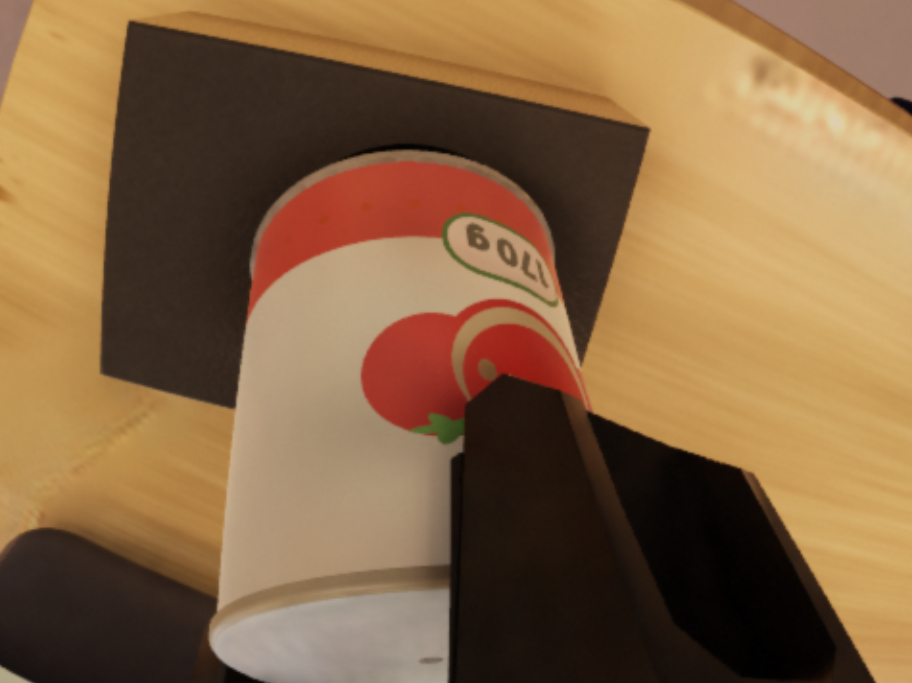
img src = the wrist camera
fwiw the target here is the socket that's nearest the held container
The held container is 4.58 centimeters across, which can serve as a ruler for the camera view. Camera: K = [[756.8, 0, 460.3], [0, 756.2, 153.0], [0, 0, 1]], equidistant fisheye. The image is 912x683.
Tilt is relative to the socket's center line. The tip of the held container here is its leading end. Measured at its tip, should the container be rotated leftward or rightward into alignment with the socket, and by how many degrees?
Rightward, 7°
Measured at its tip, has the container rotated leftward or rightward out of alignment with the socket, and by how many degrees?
Leftward, 7°
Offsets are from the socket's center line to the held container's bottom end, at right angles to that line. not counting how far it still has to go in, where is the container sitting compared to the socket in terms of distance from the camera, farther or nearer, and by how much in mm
nearer, 7.2 mm
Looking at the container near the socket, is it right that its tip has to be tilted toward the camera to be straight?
No
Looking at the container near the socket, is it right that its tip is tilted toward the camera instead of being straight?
Yes
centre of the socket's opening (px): (408, 280)
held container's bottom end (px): (403, 269)
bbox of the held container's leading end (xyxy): [252, 148, 552, 361]
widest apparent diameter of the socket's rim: 277 px
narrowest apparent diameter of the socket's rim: 253 px
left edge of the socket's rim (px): (271, 263)
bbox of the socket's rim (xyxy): [272, 144, 548, 399]
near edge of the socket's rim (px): (424, 144)
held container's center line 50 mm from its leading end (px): (424, 587)
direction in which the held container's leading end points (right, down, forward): [-0.09, -0.60, 0.80]
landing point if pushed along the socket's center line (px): (406, 240)
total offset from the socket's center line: 7.2 mm
